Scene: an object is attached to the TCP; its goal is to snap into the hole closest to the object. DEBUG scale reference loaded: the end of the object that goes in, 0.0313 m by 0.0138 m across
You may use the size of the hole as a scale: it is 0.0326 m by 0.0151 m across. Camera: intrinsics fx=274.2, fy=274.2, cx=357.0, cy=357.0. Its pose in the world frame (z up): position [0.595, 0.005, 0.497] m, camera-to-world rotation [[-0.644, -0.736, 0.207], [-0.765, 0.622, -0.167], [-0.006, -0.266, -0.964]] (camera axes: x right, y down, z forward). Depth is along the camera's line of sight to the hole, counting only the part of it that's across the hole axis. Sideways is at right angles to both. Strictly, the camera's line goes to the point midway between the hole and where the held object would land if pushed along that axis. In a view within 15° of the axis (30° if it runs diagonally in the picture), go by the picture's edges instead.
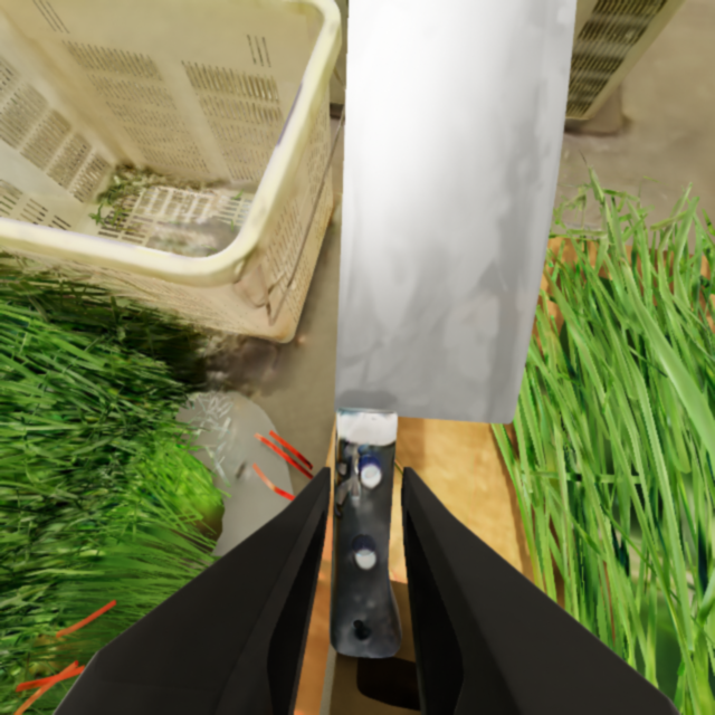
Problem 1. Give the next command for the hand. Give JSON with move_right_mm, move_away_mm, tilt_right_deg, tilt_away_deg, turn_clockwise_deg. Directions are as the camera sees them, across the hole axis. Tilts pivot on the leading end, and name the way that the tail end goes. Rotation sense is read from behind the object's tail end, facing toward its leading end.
{"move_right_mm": 17.6, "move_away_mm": -2.2, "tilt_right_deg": 4, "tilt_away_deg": 0, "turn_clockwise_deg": 2}

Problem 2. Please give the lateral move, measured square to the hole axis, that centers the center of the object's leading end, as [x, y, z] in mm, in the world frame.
[-14.6, -7.8, 6.3]

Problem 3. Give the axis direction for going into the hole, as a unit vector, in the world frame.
[-0.56, 0.73, -0.39]

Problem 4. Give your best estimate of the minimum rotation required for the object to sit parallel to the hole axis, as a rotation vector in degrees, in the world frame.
[0, -1, -3]
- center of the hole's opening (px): (397, 680)
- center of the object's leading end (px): (359, 646)
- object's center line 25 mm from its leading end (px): (367, 594)
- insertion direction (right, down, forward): [-0.20, 0.97, 0.14]
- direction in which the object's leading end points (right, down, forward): [-0.14, 0.98, 0.13]
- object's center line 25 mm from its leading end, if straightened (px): (371, 595)
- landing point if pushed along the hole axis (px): (358, 648)
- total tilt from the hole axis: 4°
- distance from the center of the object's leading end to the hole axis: 17.7 mm
